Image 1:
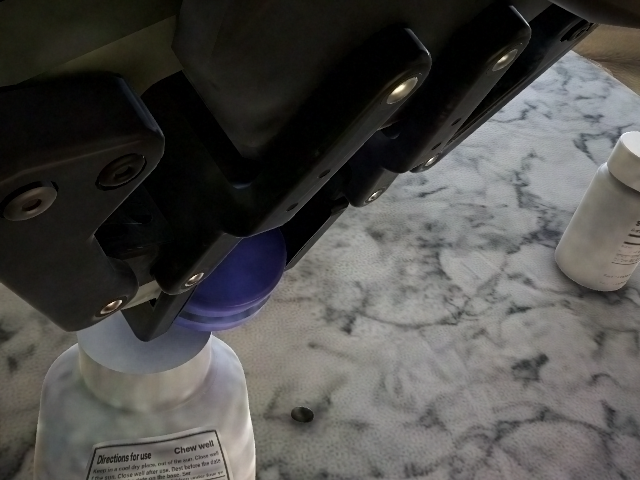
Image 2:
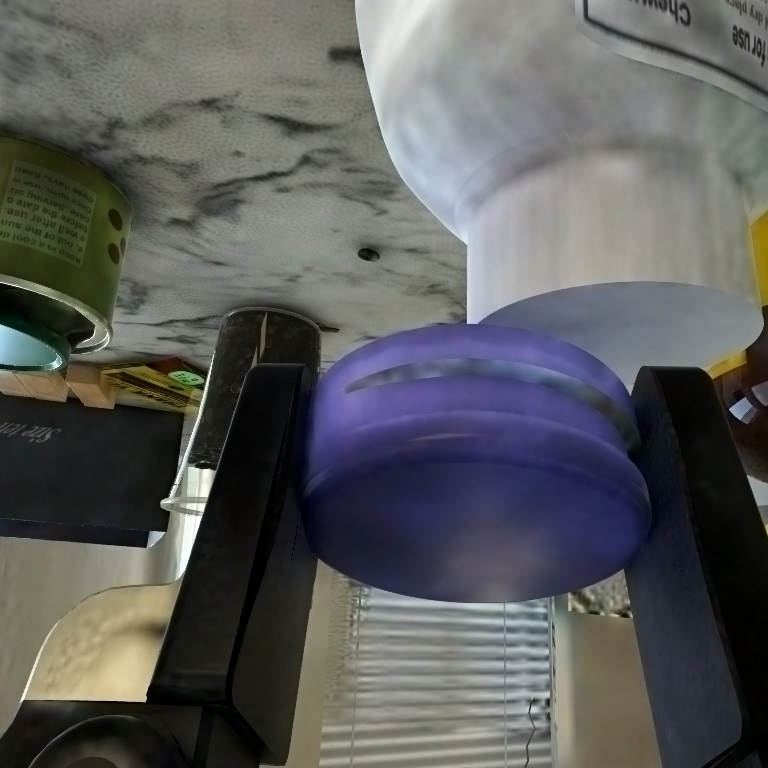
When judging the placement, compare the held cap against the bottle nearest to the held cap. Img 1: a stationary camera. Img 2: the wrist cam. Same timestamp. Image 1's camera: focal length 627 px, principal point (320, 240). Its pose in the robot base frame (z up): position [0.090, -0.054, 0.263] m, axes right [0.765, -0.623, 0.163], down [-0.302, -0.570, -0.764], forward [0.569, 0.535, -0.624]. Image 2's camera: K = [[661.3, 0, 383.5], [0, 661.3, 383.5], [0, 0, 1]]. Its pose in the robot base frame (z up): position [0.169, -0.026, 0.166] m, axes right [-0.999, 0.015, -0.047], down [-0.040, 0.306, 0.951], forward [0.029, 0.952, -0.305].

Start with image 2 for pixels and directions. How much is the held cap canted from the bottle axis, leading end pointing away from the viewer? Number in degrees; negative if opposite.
19.1

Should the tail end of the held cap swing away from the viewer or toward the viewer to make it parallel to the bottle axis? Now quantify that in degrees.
away, 19.1 degrees

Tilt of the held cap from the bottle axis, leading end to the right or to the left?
left

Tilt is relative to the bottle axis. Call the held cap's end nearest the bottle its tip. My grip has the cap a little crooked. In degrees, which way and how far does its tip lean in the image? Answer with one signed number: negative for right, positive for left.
3.0°
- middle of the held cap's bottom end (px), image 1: (202, 266)
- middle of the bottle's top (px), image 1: (146, 321)
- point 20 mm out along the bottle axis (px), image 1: (145, 266)
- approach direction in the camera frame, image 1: [-0.16, 0.76, 0.62]
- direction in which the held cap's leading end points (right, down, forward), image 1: [-0.37, 0.54, 0.76]
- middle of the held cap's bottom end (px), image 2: (466, 430)
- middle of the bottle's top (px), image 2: (605, 344)
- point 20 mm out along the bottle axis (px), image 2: (615, 504)
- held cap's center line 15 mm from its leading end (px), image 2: (468, 545)
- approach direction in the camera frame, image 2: [0.05, -0.95, 0.31]
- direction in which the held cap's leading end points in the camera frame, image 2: [0.07, -0.80, 0.60]
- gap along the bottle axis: 12 mm
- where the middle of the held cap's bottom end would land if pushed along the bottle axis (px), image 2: (467, 342)
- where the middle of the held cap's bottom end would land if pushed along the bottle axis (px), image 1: (200, 296)

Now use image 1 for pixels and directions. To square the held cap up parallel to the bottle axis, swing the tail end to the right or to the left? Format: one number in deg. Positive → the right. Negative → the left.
-10.4

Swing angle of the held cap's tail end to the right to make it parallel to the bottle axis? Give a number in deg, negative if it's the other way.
-10.4
